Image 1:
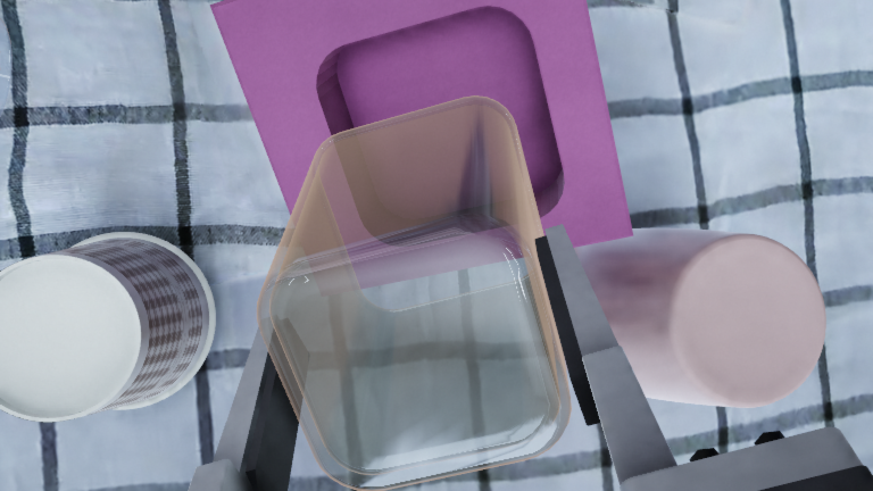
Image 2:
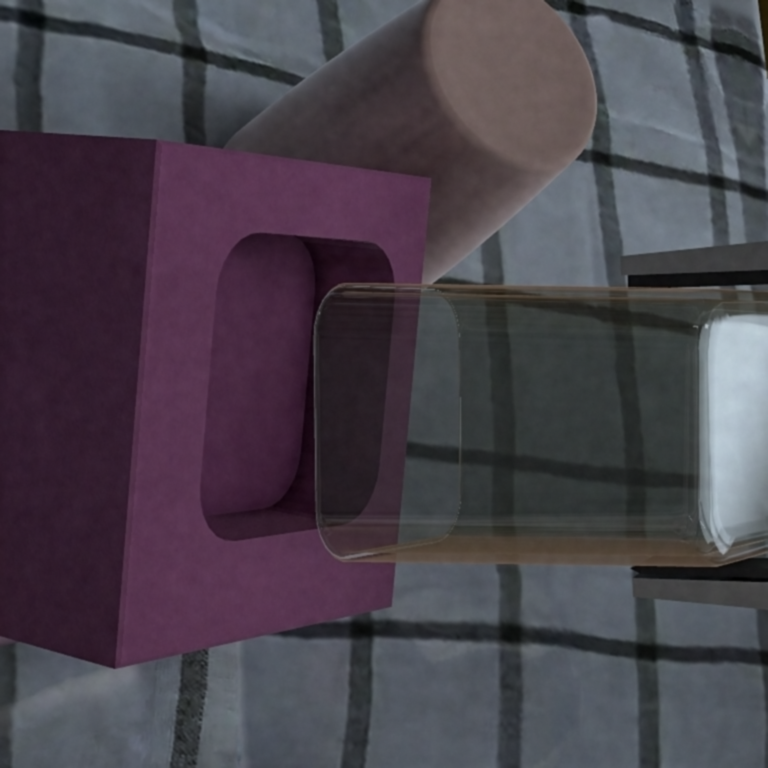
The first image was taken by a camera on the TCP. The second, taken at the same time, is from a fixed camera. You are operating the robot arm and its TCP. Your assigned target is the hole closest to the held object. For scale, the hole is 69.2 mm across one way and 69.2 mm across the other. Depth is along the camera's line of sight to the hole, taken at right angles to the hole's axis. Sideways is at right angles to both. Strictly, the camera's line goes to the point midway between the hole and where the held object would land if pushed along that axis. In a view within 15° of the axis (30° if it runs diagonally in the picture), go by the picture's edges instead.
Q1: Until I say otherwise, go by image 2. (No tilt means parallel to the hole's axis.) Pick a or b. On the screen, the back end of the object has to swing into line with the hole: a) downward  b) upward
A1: a
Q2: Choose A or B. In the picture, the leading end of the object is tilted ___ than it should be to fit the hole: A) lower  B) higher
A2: A
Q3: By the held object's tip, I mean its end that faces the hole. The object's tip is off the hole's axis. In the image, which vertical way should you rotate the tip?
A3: Up
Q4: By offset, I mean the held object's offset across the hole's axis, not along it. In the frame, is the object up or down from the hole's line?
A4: It's down from the line in the frame.
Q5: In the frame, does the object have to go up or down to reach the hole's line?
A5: It has to go up in the frame.
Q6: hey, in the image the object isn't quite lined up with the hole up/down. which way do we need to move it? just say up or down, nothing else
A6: up
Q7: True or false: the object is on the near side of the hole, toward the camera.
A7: False
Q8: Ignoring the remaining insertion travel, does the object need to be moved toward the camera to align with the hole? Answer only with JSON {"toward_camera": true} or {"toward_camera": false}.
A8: {"toward_camera": true}
